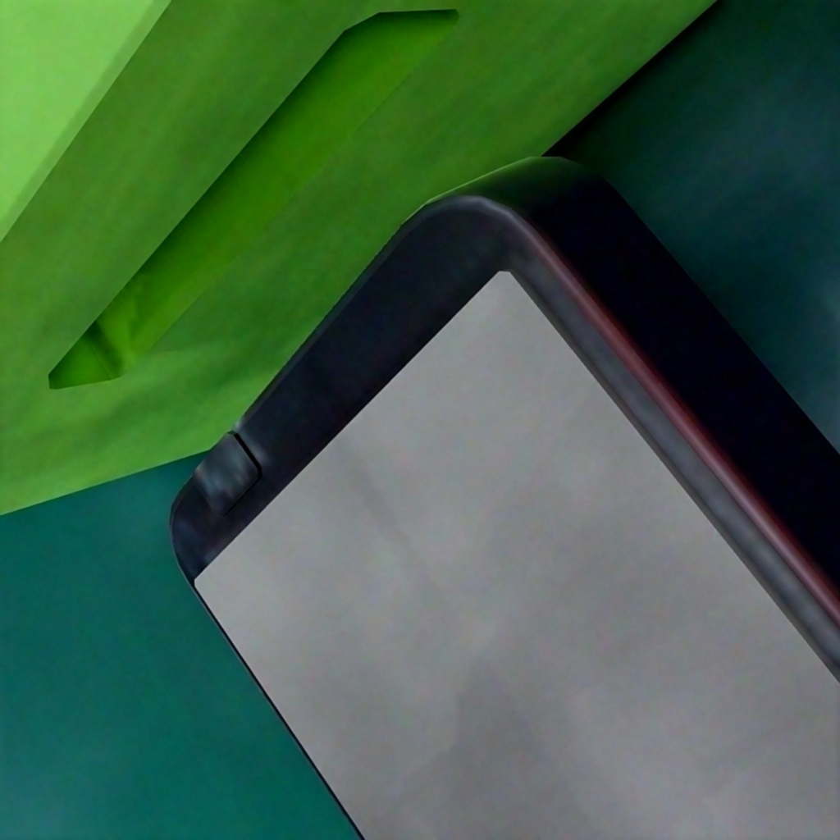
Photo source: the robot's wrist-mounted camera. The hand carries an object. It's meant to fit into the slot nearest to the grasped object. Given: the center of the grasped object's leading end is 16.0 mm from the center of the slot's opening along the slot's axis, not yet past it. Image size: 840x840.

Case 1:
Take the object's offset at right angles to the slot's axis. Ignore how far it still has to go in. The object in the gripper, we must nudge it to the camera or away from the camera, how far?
Away from the camera, 6 mm.
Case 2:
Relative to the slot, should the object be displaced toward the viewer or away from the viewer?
Away from the viewer
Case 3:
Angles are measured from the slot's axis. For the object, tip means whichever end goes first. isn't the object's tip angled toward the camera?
no
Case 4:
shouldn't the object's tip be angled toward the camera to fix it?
yes
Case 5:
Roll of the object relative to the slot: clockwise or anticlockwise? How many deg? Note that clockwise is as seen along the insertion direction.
anticlockwise, 7.6 degrees
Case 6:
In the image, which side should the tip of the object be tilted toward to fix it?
Right
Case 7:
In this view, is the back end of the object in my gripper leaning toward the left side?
No
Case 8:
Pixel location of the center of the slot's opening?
(225, 224)
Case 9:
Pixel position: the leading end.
(309, 356)
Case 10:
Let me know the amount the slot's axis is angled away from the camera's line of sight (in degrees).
64.6 degrees
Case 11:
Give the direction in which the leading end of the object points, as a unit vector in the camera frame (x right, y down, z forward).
[-0.60, -0.79, 0.14]
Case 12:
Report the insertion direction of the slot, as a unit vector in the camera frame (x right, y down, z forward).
[-0.55, -0.83, 0.11]
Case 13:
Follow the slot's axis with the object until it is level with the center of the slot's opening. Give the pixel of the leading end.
(206, 197)
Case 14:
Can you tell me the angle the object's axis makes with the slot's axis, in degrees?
4.0 degrees
